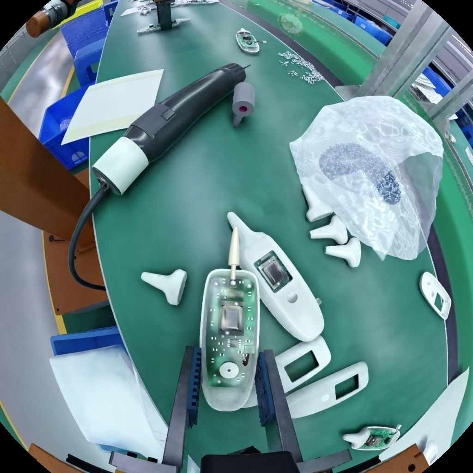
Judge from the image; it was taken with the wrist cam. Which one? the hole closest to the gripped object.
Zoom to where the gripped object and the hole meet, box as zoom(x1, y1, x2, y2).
zoom(160, 70, 380, 290)
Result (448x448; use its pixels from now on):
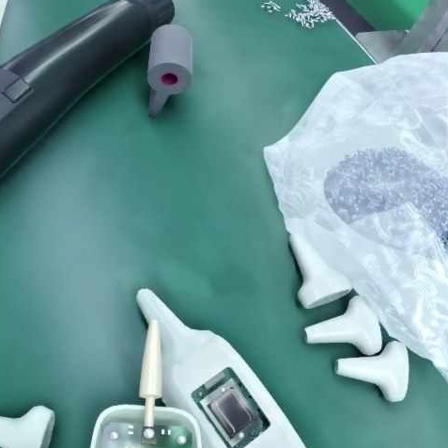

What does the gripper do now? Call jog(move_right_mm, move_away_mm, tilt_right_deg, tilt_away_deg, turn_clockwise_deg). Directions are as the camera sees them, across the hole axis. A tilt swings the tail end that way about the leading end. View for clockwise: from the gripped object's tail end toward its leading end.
jog(0.4, 3.6, 0, 5, 0)
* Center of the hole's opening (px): (169, 79)
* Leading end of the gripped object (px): (154, 321)
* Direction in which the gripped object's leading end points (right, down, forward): [0.05, -0.94, 0.33]
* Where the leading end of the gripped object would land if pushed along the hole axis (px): (168, 73)
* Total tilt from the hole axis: 5°
